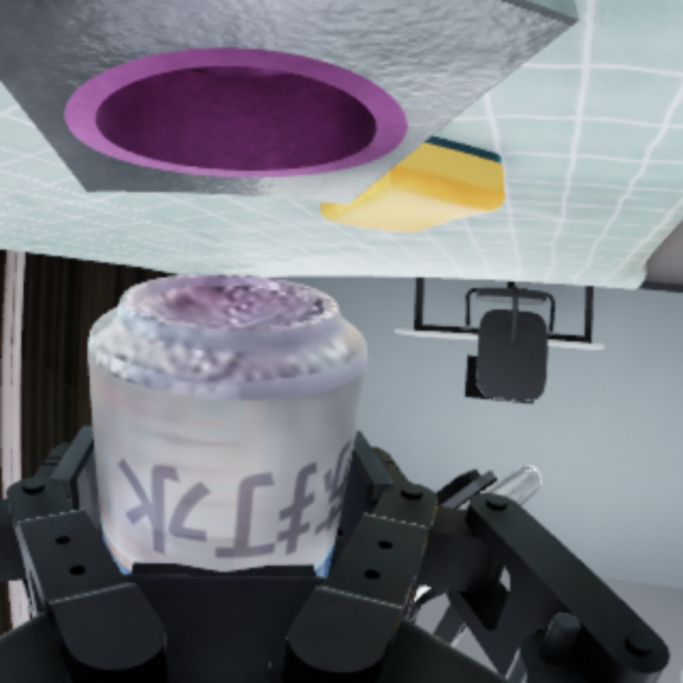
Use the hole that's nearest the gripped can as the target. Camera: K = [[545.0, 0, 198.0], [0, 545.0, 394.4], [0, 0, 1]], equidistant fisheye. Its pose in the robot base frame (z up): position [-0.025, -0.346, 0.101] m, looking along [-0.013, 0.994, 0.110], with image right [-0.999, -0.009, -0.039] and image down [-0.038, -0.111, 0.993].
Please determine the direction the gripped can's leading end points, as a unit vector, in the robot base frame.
[0.02, -0.32, -0.95]

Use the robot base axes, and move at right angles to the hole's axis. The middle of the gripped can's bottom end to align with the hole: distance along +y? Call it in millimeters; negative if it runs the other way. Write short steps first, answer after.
Move right ≈ 0.0 mm, along [-1.00, -0.06, 0.00]
Move to the far side ≈ 3.7 mm, along [-0.06, 1.00, 0.00]
y: 0.0 × -0.06 + 3.7 × 1.0 = 3.7 mm
So: 3.7

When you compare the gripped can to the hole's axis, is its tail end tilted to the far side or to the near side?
Far side

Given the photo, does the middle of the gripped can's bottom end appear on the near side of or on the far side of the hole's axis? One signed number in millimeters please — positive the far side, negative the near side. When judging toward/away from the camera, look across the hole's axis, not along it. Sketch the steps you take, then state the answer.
Leading end at [230, 295], hole at [235, 130]
Gap along the axis ≈ 41.3 mm
Pushed straight in, it lands at [235, 124]
Its miss has a component of 5.5 px to the near side
Scale that way ≈ 1.51 px/mm
Offset = 5.5 / 1.51 = 3.6 mm
So: -3.6

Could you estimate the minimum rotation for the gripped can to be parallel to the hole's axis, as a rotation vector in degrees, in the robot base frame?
[19, 1, 0]

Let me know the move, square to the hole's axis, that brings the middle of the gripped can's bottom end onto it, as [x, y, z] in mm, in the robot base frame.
[-0.2, 3.7, 0.0]
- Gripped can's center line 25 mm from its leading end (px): [225, 396]
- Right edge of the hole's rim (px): [372, 140]
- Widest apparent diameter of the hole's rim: 281 px
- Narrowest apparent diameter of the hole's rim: 103 px
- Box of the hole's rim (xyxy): [96, 66, 376, 170]
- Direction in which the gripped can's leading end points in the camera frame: [0.02, -0.91, -0.42]
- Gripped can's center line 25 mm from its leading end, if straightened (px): [225, 405]
